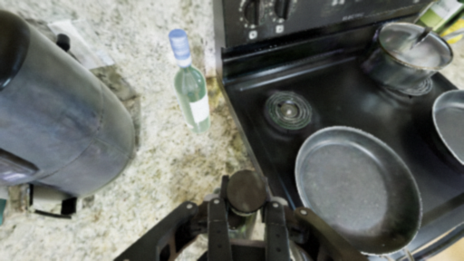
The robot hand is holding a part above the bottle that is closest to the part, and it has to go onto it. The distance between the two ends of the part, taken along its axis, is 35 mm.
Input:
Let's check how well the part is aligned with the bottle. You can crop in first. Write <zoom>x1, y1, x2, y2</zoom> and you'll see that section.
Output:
<zoom>200, 150, 300, 250</zoom>
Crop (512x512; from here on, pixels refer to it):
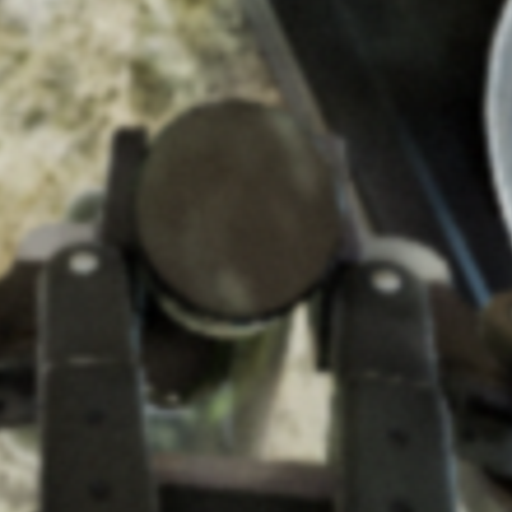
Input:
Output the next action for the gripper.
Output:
Swing the part's rear end 3° to the right, pivoting on its leading end. Shift the part 0.75 cm to the left and 1.46 cm toward the bottom of the picture. Then push it straight on.
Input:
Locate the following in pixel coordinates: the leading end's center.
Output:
(225, 239)
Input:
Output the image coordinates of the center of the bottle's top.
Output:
(174, 335)
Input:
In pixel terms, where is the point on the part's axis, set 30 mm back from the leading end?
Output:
(235, 210)
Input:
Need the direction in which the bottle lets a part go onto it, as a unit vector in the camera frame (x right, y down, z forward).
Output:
[-0.04, 0.45, 0.89]
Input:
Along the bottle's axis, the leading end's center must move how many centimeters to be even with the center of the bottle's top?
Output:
Hard to tell when looking along the axis: roughly 1.40 to 3.50 cm. A side view would settle it.
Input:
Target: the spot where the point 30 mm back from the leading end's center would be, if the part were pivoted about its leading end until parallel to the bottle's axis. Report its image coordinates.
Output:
(246, 215)
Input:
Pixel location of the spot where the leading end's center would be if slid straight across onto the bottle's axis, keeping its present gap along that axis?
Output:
(183, 331)
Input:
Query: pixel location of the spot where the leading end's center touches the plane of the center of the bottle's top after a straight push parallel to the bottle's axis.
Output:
(211, 255)
